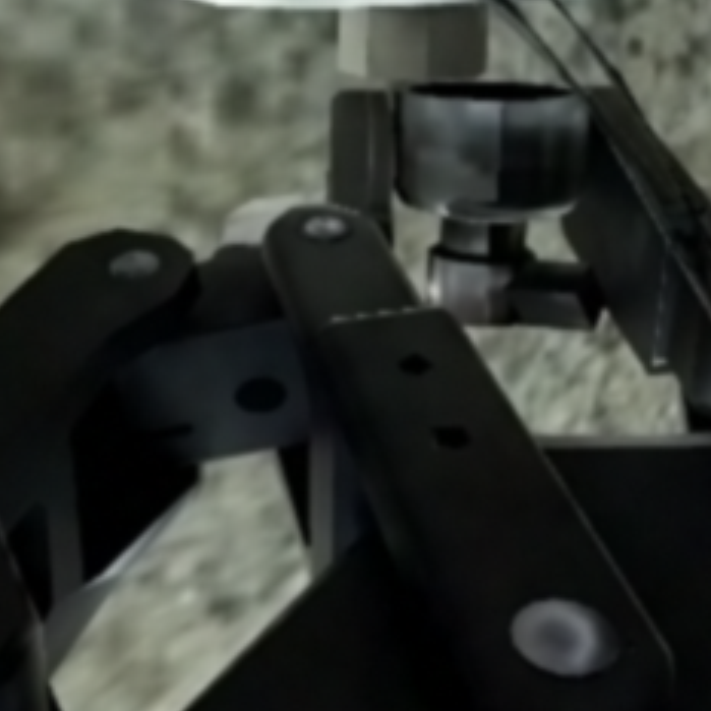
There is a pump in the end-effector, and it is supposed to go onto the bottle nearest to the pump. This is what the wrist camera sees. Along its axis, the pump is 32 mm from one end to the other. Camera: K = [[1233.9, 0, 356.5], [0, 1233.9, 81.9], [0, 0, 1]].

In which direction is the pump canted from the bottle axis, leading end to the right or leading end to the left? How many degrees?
1 degree right

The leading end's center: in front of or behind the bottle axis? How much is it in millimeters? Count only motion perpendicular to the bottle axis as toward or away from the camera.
Unclear from this view: probably between 13.0 mm in front and 1.0 mm behind. A closer look or another angle would help.

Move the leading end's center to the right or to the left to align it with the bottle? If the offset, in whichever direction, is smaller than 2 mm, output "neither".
Left
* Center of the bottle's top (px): (413,70)
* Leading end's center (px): (490,86)
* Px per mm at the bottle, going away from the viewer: 1.0
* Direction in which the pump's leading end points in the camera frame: [0.04, -0.99, -0.13]
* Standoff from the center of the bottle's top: 1.3 mm
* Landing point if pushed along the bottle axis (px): (491,76)
